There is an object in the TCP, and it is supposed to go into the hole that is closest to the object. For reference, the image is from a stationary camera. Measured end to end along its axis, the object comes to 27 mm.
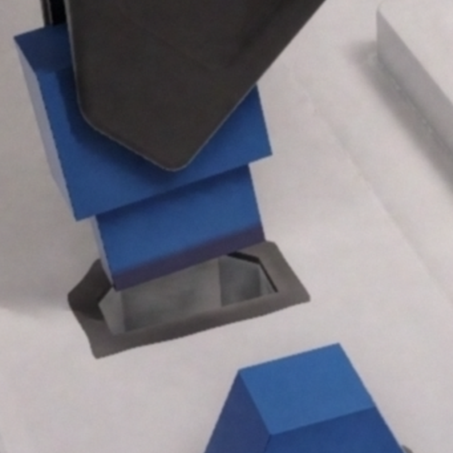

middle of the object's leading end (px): [181, 250]
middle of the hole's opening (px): [182, 286]
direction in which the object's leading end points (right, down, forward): [0.19, 0.86, 0.47]
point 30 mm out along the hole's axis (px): [161, 49]
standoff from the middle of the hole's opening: 0.48 cm
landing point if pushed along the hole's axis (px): [184, 285]

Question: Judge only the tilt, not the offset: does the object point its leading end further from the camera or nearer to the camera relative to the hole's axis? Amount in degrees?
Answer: nearer, 9°

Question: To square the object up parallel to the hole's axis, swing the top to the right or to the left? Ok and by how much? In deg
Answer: right, 8°
